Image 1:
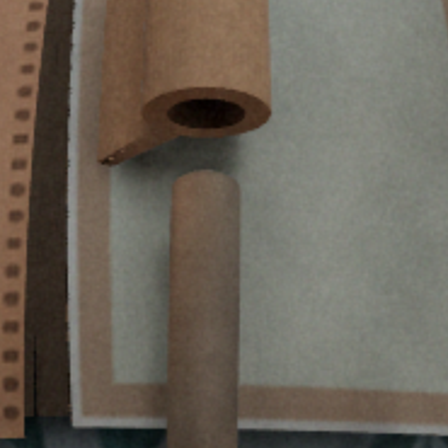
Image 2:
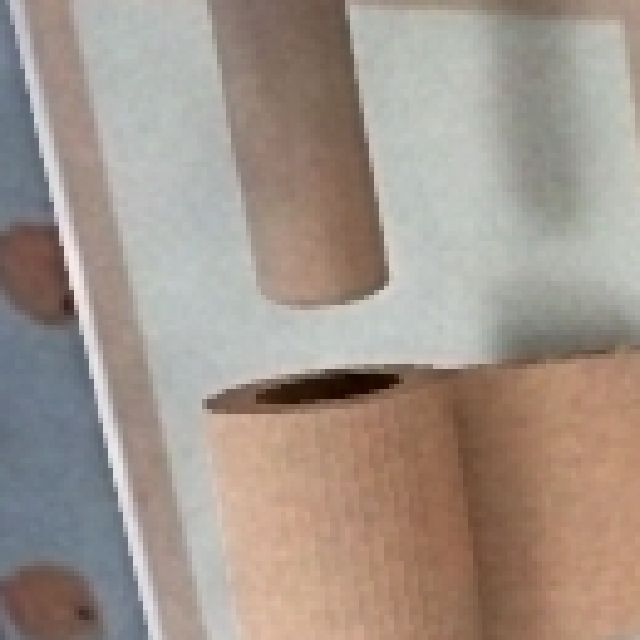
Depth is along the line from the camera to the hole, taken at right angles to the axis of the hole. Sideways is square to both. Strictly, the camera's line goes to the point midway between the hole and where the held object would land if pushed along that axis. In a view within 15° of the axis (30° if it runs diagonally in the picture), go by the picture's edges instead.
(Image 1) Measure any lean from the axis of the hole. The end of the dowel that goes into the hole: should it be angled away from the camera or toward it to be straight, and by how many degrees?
Toward the camera, 2°
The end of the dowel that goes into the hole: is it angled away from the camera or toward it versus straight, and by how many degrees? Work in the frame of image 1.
Away from the camera, 2°
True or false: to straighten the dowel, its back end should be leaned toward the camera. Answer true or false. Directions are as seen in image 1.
false
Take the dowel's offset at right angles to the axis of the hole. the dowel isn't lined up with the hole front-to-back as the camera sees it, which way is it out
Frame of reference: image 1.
back, away from the camera
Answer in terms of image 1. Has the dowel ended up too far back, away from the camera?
Yes
